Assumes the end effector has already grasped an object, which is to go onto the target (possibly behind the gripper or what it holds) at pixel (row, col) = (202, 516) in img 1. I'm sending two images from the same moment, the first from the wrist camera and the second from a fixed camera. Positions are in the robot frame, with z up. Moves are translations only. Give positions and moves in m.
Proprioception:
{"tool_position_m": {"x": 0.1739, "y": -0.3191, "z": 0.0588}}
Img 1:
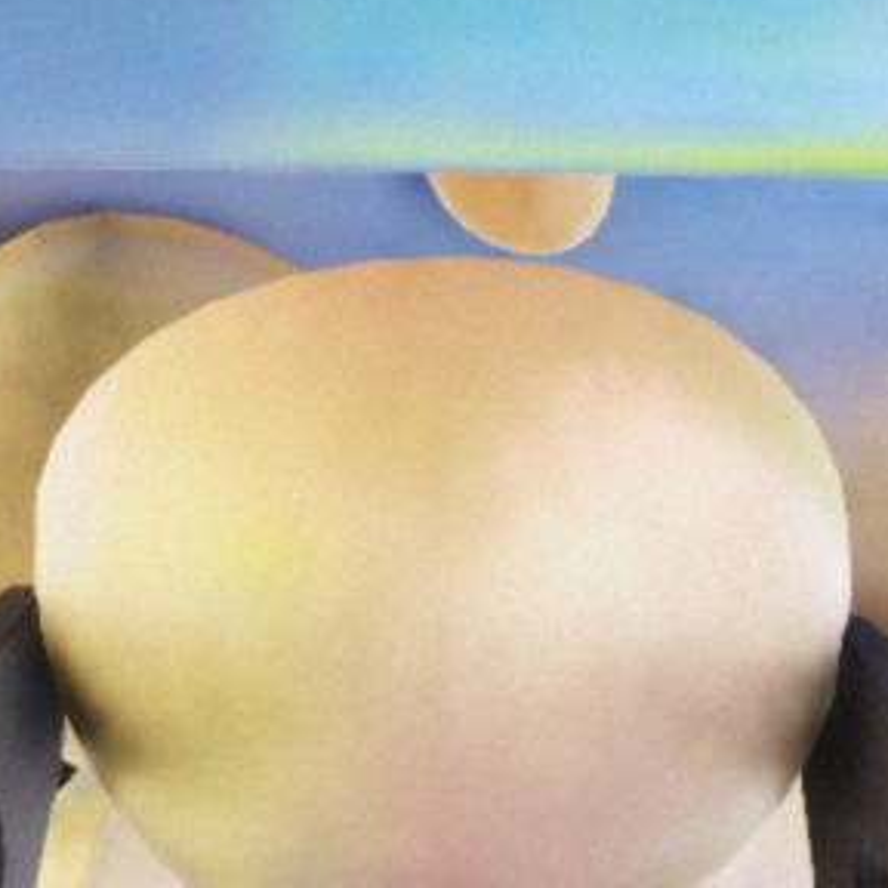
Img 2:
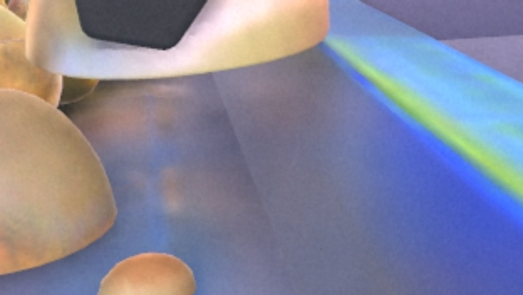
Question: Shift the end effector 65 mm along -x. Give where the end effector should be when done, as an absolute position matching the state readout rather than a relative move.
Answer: {"x": 0.1089, "y": -0.3191, "z": 0.0588}

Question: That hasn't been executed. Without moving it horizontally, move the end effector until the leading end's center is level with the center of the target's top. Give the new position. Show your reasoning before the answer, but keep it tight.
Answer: Now at {"x": 0.1739, "y": -0.3191, "z": 0.0588}
Move by {"x": 0.0000, "y": 0.0000, "z": -0.0449}
x: 0.1739 + 0.0000 = 0.1739
y: -0.3191 + 0.0000 = -0.3191
z: 0.0588 - 0.0449 = 0.0139
Answer: {"x": 0.1739, "y": -0.3191, "z": 0.0139}
